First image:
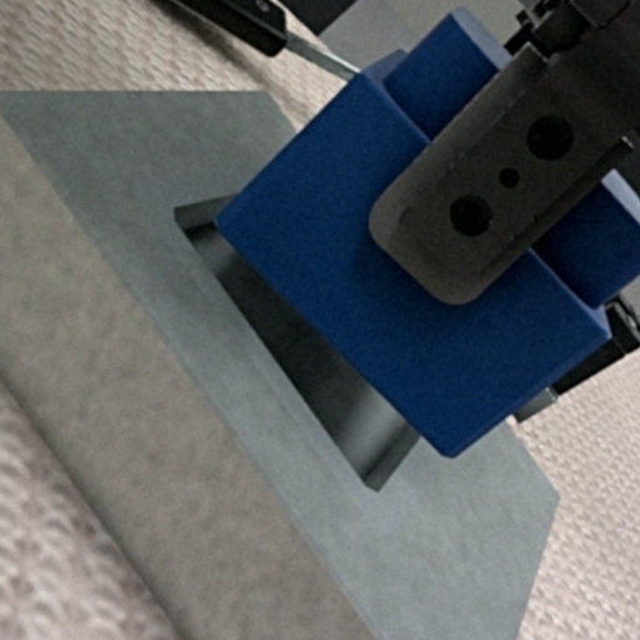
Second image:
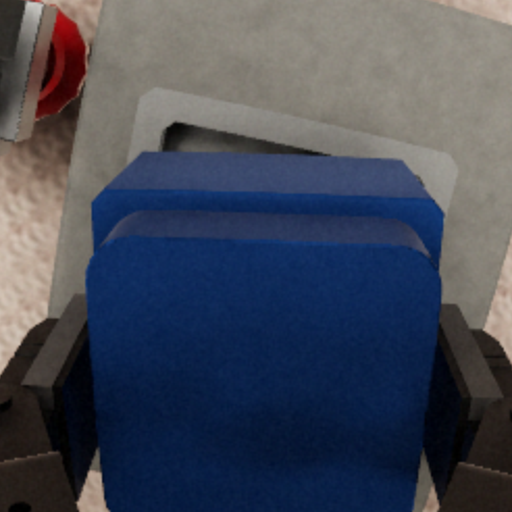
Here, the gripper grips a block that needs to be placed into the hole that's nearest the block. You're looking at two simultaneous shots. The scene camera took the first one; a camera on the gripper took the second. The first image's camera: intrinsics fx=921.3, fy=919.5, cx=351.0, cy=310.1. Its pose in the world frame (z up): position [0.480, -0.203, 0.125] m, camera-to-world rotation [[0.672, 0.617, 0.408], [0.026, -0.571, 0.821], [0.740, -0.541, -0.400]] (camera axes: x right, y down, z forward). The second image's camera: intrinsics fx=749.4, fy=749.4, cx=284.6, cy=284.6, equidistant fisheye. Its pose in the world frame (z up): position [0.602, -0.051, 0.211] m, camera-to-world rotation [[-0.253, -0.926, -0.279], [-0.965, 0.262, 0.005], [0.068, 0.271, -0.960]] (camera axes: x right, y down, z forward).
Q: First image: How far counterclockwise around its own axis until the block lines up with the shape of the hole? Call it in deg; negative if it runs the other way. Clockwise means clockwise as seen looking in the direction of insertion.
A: -11.0
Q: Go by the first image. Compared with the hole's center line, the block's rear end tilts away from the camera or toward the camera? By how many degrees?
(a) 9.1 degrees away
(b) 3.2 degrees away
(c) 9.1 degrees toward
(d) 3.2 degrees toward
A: b
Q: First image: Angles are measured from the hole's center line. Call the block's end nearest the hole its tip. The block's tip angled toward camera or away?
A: toward
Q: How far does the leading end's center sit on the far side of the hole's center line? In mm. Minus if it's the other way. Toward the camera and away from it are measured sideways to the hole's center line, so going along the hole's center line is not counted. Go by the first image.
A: +0.5
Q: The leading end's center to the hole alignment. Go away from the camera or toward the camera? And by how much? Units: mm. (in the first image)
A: Toward, 0.5 mm
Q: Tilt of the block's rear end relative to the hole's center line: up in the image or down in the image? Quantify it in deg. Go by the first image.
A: Up, 5.2 degrees
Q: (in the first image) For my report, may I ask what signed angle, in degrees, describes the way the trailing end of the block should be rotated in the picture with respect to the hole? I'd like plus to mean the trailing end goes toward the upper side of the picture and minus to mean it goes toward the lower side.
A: -5.2°
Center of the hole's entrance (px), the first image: (331, 314)
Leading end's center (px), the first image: (358, 295)
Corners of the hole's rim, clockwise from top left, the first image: (166, 209), (299, 178), (454, 393), (374, 498)
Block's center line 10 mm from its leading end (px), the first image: (393, 264)
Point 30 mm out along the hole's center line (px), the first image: (443, 231)
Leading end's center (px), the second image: (268, 289)
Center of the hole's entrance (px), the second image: (268, 282)
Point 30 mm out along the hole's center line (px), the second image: (276, 323)
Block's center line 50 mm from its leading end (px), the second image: (260, 399)
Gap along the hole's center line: 7.3 mm
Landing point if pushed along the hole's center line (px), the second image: (266, 280)
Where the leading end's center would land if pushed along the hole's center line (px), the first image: (332, 314)
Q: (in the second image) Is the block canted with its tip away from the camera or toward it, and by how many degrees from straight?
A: Tip toward the camera, 3.8°
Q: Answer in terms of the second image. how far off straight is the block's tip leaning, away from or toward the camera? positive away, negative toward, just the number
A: -3.8°
